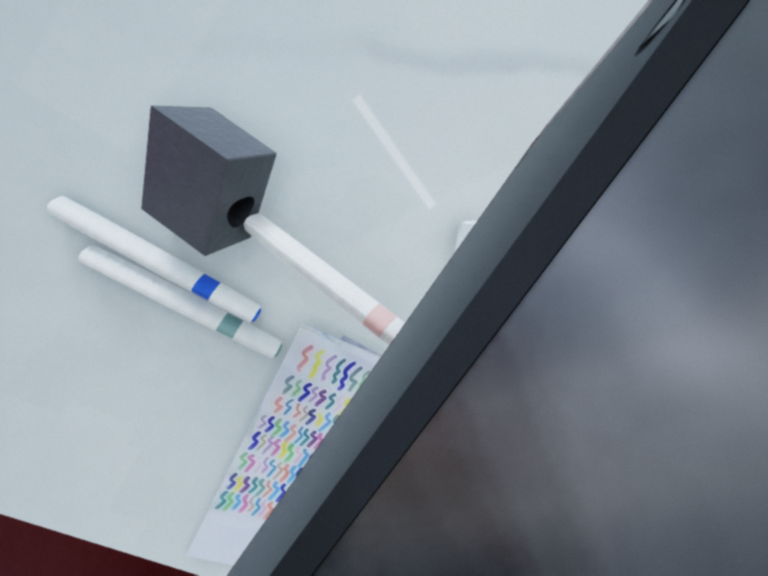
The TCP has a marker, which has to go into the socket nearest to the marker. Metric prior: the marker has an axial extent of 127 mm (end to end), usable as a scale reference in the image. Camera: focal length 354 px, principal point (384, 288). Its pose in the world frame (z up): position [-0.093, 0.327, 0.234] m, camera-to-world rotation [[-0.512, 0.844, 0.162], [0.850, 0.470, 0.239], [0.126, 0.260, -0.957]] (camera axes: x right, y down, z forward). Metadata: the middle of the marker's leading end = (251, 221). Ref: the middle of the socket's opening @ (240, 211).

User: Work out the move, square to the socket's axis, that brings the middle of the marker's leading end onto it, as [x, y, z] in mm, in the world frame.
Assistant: [-4.0, -3.9, 11.6]
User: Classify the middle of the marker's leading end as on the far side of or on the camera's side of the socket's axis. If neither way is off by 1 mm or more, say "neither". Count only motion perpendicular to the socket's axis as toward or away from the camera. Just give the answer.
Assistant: far side
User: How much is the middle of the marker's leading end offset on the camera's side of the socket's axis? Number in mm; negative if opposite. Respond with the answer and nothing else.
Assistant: -12.8
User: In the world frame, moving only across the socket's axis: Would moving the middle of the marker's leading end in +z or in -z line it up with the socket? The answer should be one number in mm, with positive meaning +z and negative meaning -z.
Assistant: 11.6
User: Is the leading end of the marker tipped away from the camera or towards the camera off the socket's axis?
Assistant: away
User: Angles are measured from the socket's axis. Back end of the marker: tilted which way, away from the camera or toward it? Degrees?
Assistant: Toward the camera, 6°
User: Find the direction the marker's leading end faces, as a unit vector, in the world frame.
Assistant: [-0.06, -0.89, -0.44]
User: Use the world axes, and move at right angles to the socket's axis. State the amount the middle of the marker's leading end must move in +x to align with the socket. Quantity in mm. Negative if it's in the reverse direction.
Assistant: -4.0
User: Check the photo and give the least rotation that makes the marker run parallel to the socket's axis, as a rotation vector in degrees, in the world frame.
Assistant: [-7, 0, 0]
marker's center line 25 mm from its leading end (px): (284, 247)
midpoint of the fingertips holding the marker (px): (428, 354)
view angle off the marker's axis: 56 deg
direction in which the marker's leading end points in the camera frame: [-0.78, -0.59, 0.20]
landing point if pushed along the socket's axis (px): (249, 220)
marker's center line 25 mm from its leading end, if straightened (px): (287, 247)
